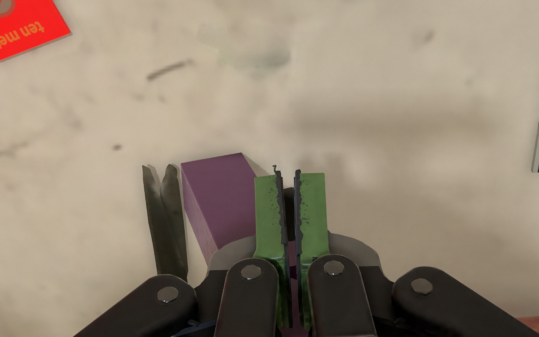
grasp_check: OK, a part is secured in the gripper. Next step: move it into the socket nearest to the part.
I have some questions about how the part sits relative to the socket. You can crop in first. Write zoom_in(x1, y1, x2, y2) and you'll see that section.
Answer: zoom_in(210, 180, 350, 320)
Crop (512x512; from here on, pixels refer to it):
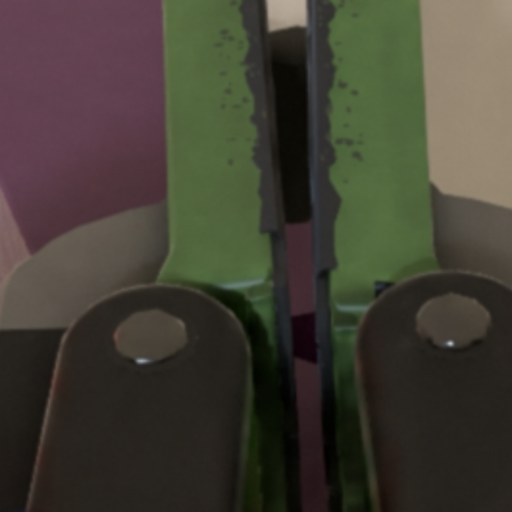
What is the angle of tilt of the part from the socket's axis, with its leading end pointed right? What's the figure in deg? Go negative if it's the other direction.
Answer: 0
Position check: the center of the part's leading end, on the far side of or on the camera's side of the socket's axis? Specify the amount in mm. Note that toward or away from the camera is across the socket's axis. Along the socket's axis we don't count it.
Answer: 1.8 mm to the camera's side
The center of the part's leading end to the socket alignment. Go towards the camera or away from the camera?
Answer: away
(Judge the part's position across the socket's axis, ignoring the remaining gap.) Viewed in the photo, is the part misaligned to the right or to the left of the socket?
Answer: Left
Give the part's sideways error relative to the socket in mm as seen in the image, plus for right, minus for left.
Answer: -2.8 mm
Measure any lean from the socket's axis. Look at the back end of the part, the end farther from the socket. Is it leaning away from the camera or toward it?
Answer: Away
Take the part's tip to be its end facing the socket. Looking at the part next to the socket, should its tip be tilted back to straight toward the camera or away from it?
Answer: Its tip should be tilted back away from the camera.
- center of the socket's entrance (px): (315, 336)
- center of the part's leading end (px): (290, 213)
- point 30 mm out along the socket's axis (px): (332, 67)
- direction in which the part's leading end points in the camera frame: [-0.02, 0.90, 0.44]
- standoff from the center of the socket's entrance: 15.7 mm
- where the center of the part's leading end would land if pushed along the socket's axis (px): (284, 348)
